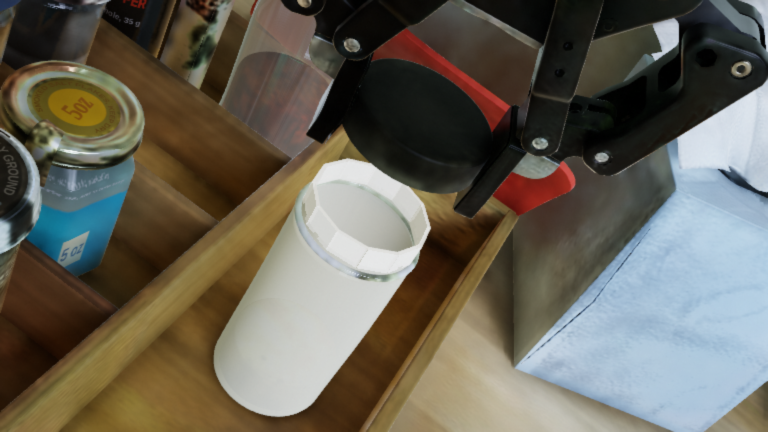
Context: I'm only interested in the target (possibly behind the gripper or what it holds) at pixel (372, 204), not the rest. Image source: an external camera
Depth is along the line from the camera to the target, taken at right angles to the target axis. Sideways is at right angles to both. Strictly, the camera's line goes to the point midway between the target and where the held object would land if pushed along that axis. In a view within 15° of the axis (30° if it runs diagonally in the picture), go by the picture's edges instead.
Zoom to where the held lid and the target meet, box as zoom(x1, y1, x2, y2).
zoom(250, 50, 560, 360)
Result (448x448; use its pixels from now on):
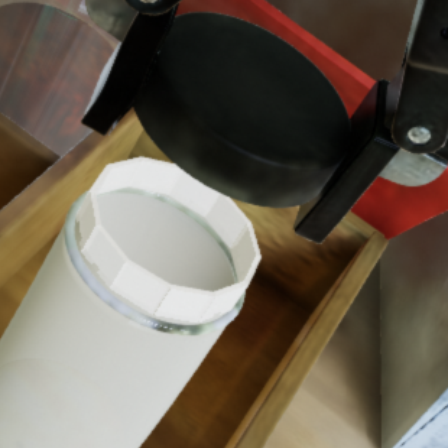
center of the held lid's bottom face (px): (230, 127)
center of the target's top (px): (177, 223)
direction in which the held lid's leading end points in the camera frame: [-0.43, 0.65, 0.62]
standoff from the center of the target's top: 27 mm
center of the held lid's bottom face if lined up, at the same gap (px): (226, 143)
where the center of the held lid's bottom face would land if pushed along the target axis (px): (181, 207)
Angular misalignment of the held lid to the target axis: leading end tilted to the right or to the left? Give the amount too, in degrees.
left, 1 degree
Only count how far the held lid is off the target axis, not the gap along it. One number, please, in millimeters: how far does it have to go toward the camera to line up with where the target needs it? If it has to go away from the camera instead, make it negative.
+6 mm
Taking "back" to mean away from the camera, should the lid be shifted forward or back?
forward
